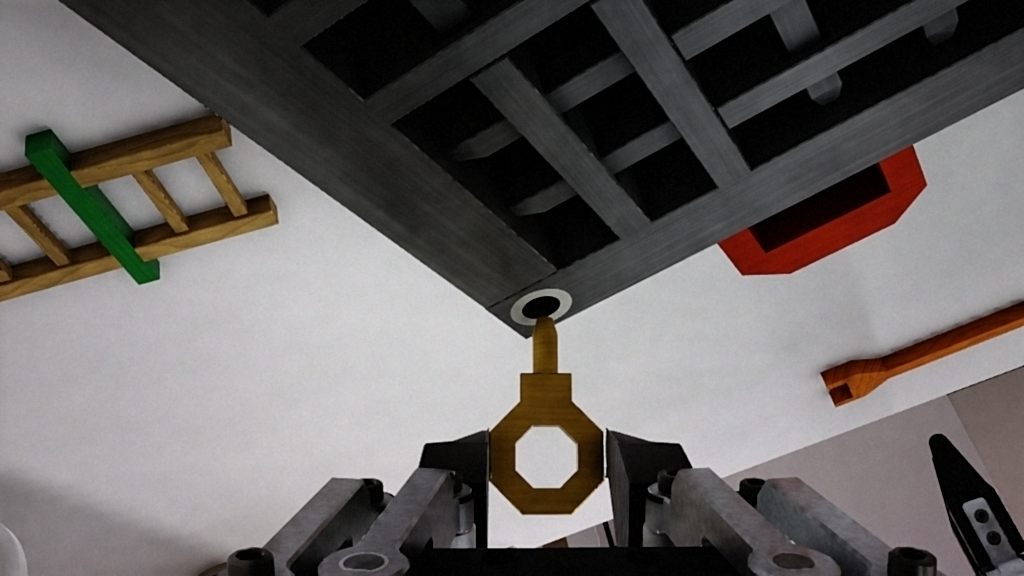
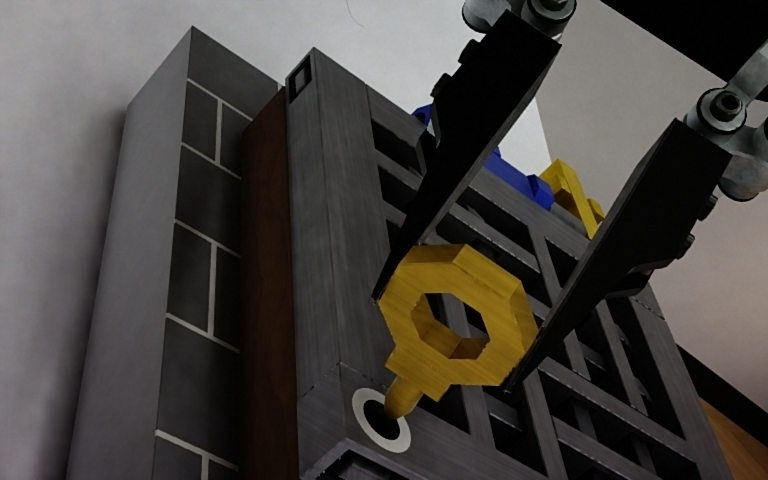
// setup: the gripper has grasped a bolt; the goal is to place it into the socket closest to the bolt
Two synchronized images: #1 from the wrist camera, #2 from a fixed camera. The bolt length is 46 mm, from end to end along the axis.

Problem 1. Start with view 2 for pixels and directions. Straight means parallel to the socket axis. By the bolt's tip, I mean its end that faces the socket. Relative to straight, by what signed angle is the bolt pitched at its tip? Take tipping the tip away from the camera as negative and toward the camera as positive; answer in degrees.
-23.0°
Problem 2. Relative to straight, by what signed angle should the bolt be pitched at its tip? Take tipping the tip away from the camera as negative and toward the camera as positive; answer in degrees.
+23.0°
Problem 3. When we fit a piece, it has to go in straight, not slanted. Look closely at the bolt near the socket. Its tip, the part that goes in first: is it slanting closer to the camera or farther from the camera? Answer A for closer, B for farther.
B
